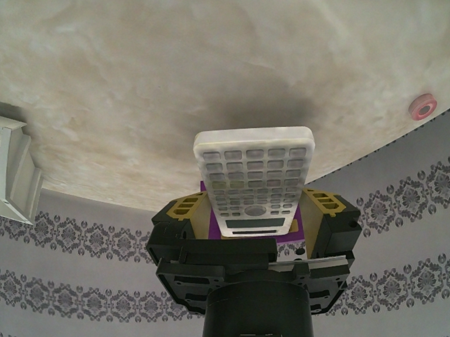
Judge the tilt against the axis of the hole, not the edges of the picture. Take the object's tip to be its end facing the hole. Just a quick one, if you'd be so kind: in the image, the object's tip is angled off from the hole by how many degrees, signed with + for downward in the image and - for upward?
+11°

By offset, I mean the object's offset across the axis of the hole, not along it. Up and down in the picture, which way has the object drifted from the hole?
Down

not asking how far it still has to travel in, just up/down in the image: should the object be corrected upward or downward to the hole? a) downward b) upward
b

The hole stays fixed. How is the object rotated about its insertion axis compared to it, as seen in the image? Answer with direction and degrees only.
clockwise 4 degrees

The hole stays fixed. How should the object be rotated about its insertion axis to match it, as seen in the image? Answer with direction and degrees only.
counterclockwise 4 degrees

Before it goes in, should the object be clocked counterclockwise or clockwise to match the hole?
counterclockwise

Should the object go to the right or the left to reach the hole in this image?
The right
